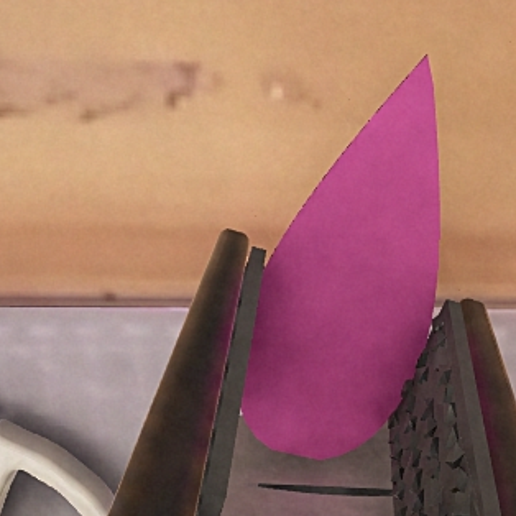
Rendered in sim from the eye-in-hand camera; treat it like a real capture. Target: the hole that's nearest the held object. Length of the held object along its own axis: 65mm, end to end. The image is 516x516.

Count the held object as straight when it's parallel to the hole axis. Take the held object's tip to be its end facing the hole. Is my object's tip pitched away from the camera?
Yes.

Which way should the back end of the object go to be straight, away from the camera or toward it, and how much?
Away from the camera, 3.3 degrees.

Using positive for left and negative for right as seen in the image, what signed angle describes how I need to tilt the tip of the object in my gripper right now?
-12.4°

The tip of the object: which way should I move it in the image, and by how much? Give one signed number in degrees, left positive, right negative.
-12.4°

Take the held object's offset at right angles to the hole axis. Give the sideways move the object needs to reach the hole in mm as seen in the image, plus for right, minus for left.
+8.0 mm

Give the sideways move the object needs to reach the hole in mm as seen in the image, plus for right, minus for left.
+8.0 mm

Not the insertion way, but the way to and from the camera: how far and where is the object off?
5.5 mm too far from the camera
